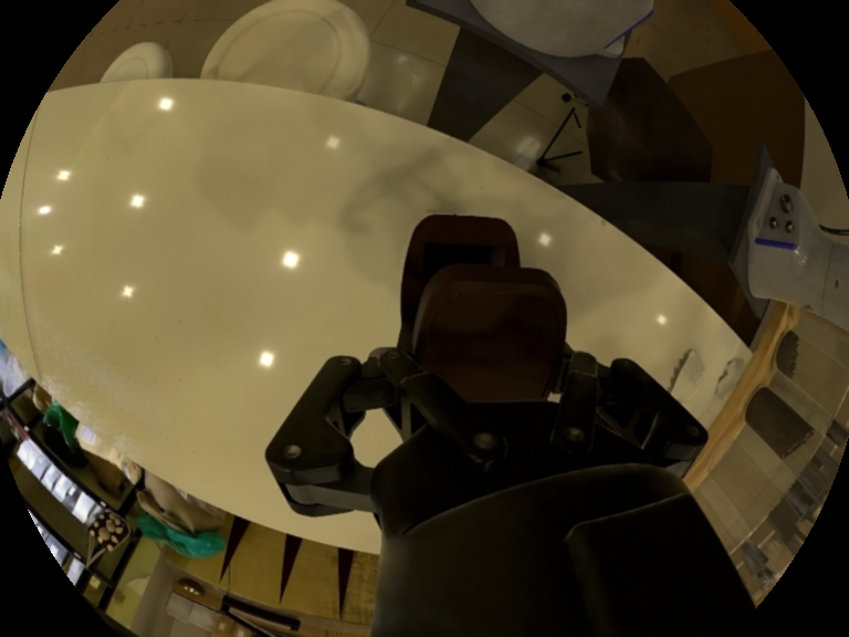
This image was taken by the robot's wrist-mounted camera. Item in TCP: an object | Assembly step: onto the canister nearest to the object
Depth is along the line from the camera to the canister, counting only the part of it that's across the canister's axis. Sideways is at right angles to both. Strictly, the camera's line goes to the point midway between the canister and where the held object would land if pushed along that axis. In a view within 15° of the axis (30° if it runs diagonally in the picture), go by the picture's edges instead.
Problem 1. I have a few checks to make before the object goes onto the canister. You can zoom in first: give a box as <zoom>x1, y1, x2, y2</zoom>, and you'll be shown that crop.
<zoom>230, 70, 660, 500</zoom>
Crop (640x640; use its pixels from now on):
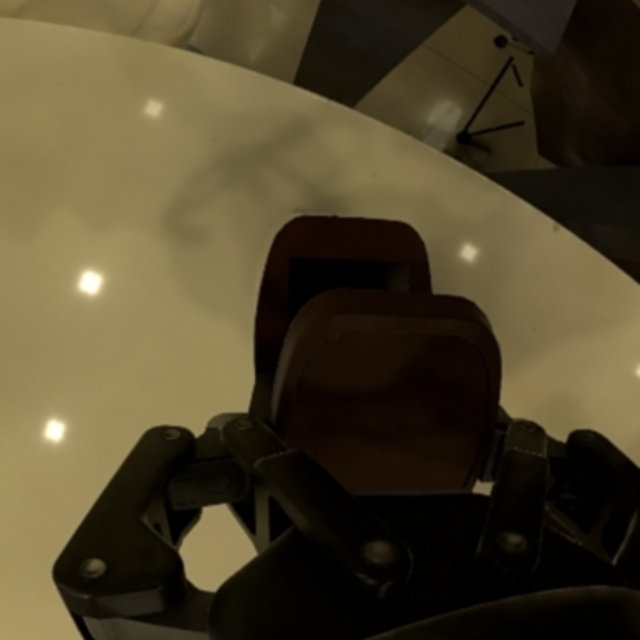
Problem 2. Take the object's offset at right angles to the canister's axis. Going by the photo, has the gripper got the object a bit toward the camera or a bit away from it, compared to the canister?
A bit away from the camera, 22.1 mm.
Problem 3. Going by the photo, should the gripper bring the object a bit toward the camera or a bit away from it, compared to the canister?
A bit toward the camera, 22.1 mm.
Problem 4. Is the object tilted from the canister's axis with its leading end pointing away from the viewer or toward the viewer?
toward
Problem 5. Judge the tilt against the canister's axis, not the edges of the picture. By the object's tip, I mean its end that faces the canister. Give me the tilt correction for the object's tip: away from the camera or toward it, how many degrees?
Away from the camera, 5.6°
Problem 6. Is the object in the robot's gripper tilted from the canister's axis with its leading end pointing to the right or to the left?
right
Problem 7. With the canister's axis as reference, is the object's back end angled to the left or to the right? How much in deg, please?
9.6° left
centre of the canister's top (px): (345, 348)
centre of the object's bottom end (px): (379, 434)
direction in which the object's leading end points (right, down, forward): [0.02, -0.50, 0.87]
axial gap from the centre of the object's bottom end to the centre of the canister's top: 2.56 cm
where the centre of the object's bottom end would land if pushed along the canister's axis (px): (362, 402)
